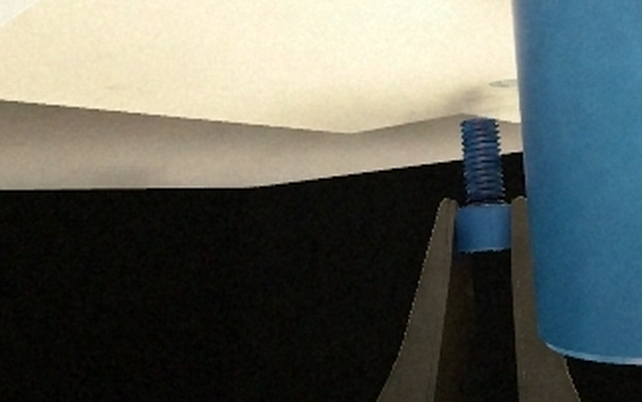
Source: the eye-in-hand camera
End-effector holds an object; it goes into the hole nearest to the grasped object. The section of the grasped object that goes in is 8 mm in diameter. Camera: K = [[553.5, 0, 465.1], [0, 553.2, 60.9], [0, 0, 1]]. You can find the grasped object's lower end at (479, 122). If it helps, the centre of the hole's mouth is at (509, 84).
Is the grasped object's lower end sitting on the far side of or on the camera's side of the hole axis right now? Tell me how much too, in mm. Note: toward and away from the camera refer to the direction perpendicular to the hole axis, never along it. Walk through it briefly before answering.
Leading end at (479, 122), hole at (509, 84)
Gap along the axis ≈ 8.9 mm
Pushed straight in, it lands at (476, 81)
Its miss has a component of 5.0 px towards the camera
Scale that way ≈ 1.0 px/mm
Offset = 5.0 / 1.0 = 5.0 mm
Final answer: 5.0 mm to the camera's side
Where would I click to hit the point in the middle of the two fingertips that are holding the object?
(491, 210)
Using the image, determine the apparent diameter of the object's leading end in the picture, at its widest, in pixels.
39
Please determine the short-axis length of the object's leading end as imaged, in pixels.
8
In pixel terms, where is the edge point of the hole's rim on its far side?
(509, 88)
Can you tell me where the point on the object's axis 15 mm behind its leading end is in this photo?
(485, 196)
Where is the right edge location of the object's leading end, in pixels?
(499, 121)
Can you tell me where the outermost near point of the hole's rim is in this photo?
(510, 79)
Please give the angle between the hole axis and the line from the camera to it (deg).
78
